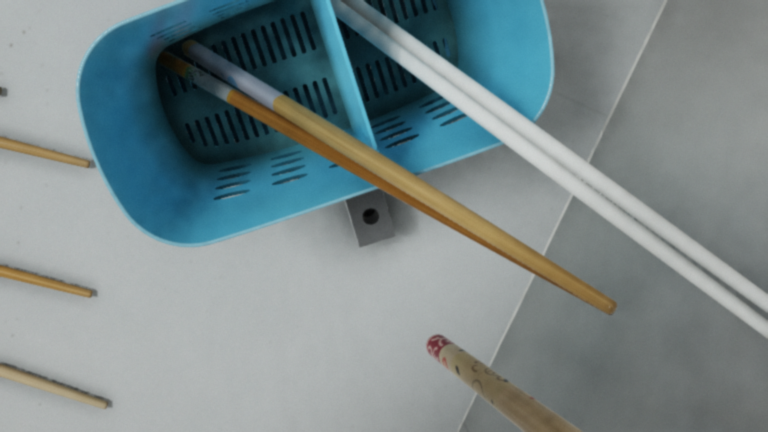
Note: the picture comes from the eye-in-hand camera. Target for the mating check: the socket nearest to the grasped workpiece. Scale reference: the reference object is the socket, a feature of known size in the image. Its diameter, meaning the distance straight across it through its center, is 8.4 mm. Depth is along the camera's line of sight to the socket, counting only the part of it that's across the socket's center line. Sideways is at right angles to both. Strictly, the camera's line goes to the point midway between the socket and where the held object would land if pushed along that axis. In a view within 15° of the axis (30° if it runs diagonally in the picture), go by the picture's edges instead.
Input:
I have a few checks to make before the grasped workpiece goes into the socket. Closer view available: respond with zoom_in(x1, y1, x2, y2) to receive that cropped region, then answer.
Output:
zoom_in(280, 132, 580, 432)
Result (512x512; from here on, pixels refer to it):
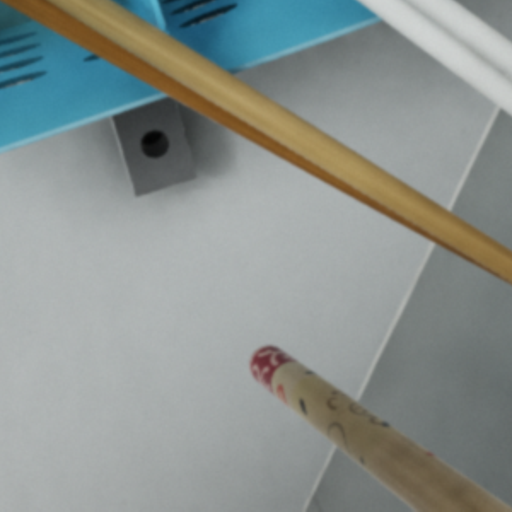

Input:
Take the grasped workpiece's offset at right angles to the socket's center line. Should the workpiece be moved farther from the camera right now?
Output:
No

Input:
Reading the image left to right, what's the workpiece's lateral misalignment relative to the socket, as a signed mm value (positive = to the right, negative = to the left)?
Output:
+1 mm

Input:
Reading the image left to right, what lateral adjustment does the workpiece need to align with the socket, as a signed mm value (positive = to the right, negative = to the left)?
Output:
-1 mm

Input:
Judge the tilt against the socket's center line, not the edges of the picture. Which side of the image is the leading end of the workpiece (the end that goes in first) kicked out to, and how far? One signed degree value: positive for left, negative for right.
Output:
9°

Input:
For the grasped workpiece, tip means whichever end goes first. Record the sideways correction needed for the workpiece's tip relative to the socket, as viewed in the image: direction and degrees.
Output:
Right, 9°

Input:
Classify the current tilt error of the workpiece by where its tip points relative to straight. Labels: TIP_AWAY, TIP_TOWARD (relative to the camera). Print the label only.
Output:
TIP_AWAY

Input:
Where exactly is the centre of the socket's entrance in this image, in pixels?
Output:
(154, 144)

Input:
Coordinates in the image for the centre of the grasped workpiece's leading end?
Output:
(266, 363)

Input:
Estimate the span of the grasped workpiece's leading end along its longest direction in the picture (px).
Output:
40 px

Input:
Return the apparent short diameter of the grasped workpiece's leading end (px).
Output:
37 px

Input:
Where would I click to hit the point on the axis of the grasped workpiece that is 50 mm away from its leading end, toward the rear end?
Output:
(360, 434)

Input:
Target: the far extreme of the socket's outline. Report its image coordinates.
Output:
(161, 156)

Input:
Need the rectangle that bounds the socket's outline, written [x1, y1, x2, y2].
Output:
[141, 130, 168, 157]

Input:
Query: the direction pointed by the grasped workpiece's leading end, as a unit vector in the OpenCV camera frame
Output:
[-0.21, -0.05, 0.98]

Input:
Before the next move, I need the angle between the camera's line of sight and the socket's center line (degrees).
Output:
16°

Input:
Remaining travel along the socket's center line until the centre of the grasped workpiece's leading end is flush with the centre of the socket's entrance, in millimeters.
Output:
156 mm

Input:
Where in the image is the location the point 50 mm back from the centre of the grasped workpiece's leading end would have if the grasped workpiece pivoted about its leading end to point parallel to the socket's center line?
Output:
(334, 499)

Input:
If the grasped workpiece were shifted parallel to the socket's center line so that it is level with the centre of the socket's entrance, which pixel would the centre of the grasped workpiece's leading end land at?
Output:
(162, 152)

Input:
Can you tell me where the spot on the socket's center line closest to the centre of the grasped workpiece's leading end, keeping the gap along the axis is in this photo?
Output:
(255, 350)

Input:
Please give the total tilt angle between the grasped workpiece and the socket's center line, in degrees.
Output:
12°
